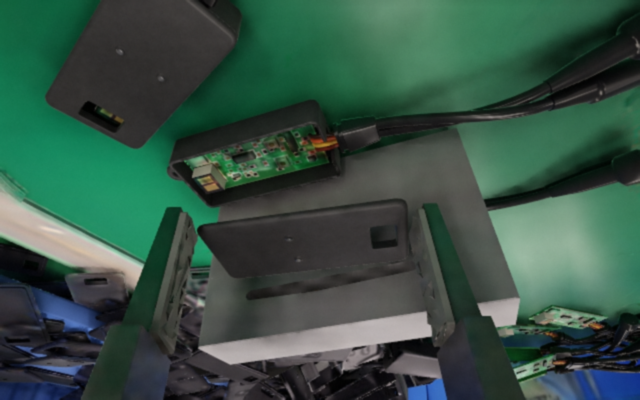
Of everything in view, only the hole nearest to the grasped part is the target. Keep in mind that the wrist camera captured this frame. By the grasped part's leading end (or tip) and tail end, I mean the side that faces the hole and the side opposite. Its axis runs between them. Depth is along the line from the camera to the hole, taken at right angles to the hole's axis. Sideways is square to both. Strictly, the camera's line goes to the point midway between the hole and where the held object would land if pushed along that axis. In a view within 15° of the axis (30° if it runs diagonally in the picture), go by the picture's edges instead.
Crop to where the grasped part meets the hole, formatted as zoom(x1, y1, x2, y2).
zoom(180, 80, 500, 400)
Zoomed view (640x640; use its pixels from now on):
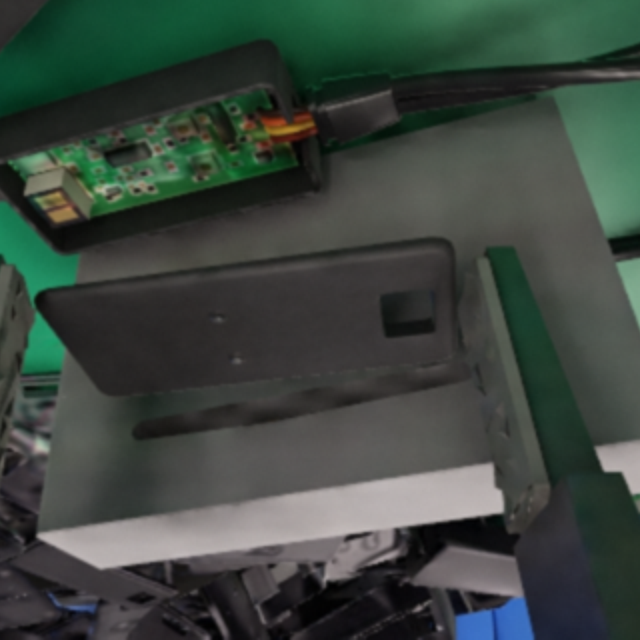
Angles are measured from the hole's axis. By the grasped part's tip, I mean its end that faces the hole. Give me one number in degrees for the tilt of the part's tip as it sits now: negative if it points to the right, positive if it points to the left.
+7.9°
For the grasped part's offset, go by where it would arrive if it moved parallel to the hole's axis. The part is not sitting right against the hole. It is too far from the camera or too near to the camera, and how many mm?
Too far from the camera, by 3.1 mm.
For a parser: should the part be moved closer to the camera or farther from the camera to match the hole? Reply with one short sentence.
It should be moved closer to the camera.
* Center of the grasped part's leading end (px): (275, 378)
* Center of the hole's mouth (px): (293, 405)
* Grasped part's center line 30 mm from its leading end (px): (240, 287)
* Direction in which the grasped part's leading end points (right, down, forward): [0.18, 0.62, 0.76]
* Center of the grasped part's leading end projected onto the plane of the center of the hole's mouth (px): (286, 393)
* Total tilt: 8.4 deg
